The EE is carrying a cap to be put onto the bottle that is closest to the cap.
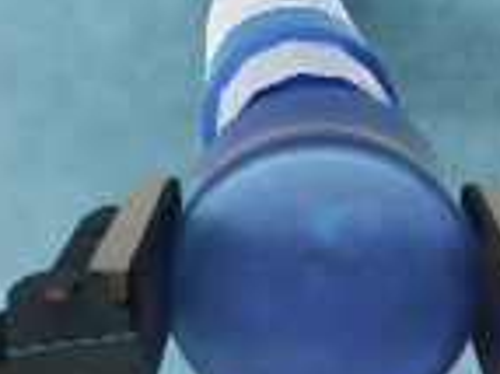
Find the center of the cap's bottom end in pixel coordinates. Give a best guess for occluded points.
(319, 208)
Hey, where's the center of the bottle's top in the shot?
(311, 161)
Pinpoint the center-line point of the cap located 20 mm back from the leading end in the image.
(320, 258)
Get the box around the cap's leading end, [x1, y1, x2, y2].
[192, 85, 447, 323]
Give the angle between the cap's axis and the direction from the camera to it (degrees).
23
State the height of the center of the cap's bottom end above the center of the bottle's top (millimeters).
17
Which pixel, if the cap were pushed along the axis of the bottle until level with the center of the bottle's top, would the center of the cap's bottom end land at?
(311, 177)
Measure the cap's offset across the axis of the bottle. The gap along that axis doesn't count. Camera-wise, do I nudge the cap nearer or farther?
nearer
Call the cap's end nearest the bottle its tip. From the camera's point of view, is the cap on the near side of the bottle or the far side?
The far side.
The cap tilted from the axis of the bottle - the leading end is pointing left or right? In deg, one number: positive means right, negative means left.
5
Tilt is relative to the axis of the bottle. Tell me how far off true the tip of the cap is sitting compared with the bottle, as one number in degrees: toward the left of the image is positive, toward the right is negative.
-5°
